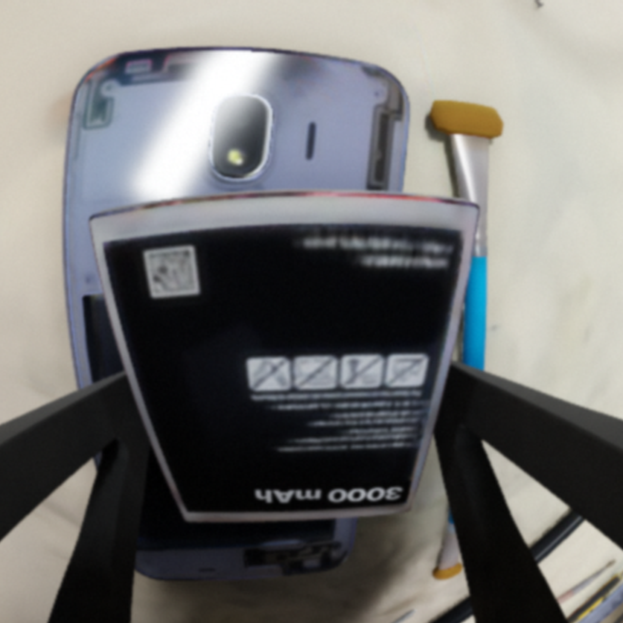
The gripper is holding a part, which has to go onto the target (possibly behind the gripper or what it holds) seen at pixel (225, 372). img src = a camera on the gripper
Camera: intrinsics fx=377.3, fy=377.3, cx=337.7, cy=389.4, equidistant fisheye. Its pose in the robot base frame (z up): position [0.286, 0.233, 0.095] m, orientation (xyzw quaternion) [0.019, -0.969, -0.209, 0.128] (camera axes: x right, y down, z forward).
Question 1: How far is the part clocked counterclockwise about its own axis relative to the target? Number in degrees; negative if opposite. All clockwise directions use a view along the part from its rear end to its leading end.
6
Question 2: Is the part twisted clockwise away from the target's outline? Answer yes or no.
No
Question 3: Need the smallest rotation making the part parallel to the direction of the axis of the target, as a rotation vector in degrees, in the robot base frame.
[13, -7, 0]
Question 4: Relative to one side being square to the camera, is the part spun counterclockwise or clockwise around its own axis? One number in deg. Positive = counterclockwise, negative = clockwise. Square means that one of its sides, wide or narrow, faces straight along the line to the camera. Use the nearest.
3
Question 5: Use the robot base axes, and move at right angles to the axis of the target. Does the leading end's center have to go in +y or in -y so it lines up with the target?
+y
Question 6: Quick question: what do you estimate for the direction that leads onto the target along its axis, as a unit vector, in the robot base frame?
[0.00, 0.00, -1.00]
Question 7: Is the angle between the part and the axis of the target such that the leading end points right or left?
right
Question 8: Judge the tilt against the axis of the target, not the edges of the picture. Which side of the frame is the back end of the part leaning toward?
Left
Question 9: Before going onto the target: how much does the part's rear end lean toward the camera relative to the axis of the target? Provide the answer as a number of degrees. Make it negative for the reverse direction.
-12
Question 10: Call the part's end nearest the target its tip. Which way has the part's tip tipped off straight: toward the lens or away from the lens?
Toward the lens, by 12°.
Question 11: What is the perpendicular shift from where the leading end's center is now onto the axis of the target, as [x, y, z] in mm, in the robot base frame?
[13.4, 1.4, 0.0]
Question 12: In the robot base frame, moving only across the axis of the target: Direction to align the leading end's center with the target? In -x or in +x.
+x
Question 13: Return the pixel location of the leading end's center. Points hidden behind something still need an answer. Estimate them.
[288, 392]
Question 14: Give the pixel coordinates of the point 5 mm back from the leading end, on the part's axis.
[288, 407]
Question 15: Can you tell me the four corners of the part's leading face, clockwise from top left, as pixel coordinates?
[99, 210], [469, 199], [407, 498], [187, 507]
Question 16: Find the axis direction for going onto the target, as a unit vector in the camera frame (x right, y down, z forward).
[-0.24, -0.41, 0.88]
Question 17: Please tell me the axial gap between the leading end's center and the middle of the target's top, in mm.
14.8 mm
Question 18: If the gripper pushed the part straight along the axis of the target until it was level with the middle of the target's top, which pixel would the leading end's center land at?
[281, 366]
